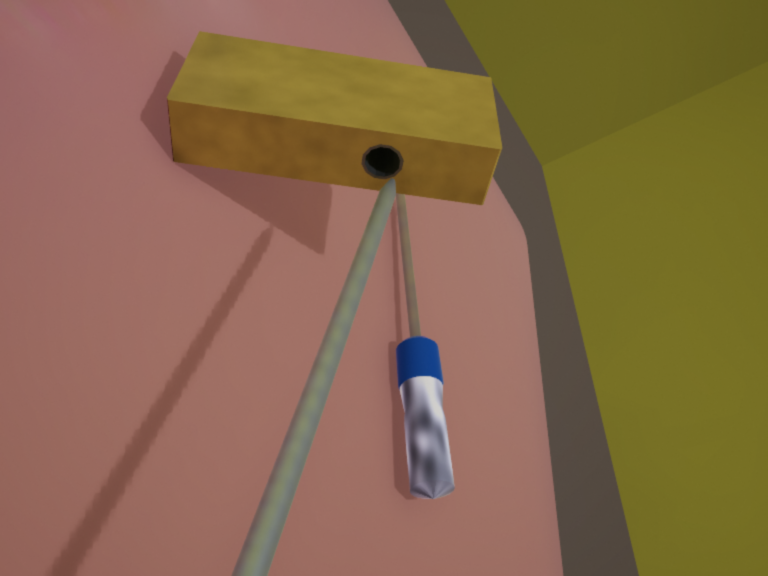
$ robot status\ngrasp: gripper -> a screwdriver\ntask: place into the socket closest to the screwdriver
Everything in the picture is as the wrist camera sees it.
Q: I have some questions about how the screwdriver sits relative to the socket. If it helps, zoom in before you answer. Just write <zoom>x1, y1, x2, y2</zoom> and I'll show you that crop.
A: <zoom>300, 110, 450, 260</zoom>
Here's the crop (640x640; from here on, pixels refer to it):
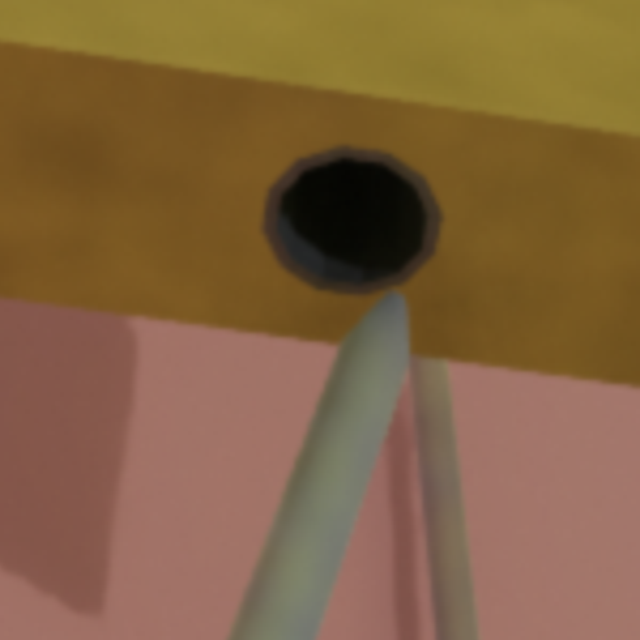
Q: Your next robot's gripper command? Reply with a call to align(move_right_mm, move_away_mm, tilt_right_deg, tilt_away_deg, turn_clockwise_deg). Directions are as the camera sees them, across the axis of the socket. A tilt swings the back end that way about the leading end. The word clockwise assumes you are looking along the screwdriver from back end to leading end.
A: align(-2.7, -2.9, 8, 11, 0)
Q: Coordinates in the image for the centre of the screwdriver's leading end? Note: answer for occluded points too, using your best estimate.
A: (393, 303)
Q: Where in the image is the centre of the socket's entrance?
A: (351, 222)
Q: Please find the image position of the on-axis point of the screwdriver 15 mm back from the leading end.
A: (350, 421)
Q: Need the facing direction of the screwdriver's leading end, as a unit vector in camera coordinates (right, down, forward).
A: [0.17, -0.57, 0.81]
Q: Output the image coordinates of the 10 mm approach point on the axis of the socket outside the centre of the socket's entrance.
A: (346, 325)
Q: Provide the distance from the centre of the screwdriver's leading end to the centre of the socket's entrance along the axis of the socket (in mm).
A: 3.9
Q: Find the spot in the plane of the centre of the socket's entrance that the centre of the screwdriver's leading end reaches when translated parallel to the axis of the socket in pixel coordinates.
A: (394, 264)
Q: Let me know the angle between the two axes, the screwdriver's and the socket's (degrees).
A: 14
